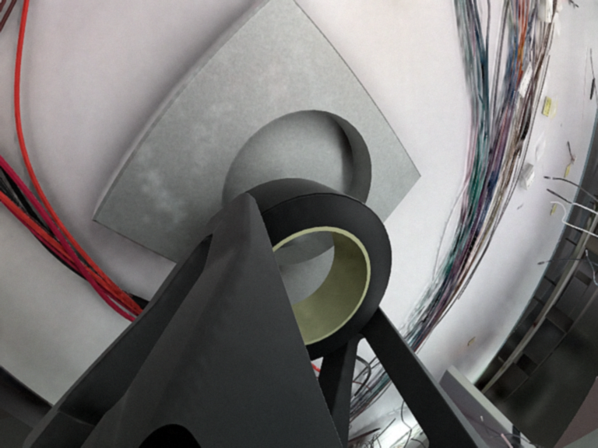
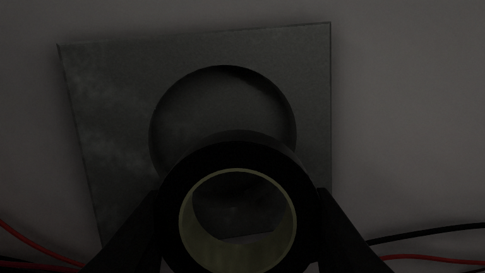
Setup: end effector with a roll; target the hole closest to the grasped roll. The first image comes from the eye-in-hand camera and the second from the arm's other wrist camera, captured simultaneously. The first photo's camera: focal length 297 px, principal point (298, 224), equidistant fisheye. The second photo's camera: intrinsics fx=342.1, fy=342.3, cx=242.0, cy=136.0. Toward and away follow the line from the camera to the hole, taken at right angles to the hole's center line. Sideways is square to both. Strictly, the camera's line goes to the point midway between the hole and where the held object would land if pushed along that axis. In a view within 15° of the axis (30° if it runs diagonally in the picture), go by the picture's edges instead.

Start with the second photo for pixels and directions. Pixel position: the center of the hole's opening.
(224, 140)
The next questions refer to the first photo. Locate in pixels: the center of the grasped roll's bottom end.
(286, 261)
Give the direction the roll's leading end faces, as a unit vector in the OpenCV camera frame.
[-0.40, -0.32, 0.86]
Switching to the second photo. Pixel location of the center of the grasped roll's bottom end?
(239, 200)
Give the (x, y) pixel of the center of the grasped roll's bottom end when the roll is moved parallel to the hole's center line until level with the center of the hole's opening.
(235, 187)
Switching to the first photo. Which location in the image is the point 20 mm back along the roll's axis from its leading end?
(311, 291)
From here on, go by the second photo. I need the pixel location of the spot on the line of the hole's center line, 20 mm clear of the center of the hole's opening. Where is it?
(230, 156)
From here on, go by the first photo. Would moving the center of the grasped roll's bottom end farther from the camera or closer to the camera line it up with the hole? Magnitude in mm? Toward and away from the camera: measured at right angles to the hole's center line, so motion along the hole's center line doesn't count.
Closer, 6 mm
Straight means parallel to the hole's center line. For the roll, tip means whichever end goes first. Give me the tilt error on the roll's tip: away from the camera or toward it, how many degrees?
Away from the camera, 10°
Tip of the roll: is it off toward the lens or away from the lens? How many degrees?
Away from the lens, 10°
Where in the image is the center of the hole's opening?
(305, 194)
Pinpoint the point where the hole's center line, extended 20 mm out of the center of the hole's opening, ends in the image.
(335, 220)
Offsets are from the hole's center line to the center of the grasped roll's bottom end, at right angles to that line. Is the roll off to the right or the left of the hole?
It's off to the left.
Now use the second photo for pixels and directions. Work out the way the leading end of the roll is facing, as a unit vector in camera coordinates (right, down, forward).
[0.02, -0.20, 0.98]
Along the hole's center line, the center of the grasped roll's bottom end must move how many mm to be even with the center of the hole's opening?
13 mm
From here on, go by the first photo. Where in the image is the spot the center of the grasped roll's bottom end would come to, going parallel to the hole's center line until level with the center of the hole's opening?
(271, 242)
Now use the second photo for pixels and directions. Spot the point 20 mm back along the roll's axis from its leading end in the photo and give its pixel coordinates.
(237, 223)
